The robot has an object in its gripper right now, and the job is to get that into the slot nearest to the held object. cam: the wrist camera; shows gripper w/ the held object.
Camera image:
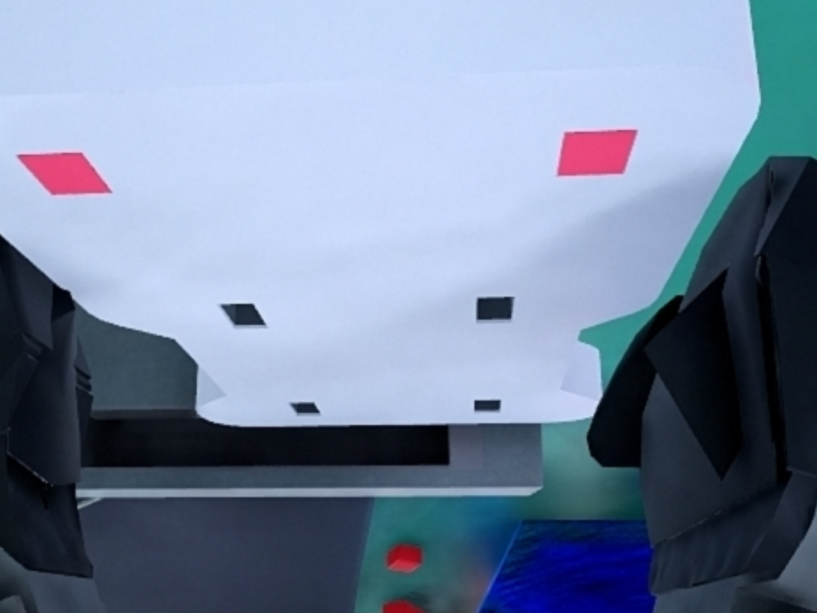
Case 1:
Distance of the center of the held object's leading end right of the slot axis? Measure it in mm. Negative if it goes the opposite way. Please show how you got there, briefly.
Leading end at (400, 399), slot at (257, 437)
Gap along the axis ≈ 2.4 mm
Pushed straight in, it lands at (400, 401)
Its miss has a component of 142.9 px right
Scale that way ≈ 5.19 px/mm
Offset = 142.9 / 5.19 = 27.5 mm
Answer: 27.5
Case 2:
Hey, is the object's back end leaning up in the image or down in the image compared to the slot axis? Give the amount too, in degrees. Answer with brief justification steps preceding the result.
Leading end at (400, 399)
50 mm back along its center line: (378, 319)
If it were straight, that would be at (388, 352)
The difference has a component of 33.3 px up in the image
At about 6.85 px/mm, that's 33.3 / 6.85 = 4.9 mm
Its back end leans asin(4.9 / 50) = 6° that way, so its leading end points down in the image
Answer: 6° up
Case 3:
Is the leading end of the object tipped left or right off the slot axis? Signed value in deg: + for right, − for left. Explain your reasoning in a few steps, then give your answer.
Leading end at (400, 399)
50 mm back along its center line: (378, 319)
If it were straight, that would be at (388, 352)
The difference has a component of 9.5 px left
At about 6.98 px/mm, that's 9.5 / 6.98 = 1.4 mm
Its back end leans asin(1.4 / 50) = 2° that way, so its leading end points right
Answer: 2
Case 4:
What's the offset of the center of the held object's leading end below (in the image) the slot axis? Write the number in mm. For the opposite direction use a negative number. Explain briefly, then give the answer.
Leading end at (400, 399), slot at (257, 437)
Gap along the axis ≈ 2.4 mm
Pushed straight in, it lands at (400, 401)
Its miss has a component of 34.3 px up in the image
Scale that way ≈ 5.2 px/mm
Offset = 34.3 / 5.2 = 6.6 mm
Answer: -6.6
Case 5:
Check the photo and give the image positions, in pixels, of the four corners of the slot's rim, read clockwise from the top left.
(72, 410), (448, 406), (450, 465), (69, 467)
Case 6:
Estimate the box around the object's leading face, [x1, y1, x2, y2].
[232, 372, 573, 426]
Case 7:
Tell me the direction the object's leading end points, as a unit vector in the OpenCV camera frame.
[0.10, 0.29, 0.95]
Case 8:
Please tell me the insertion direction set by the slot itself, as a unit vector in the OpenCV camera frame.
[0.08, 0.20, 0.98]
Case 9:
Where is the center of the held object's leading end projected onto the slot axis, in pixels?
(255, 435)
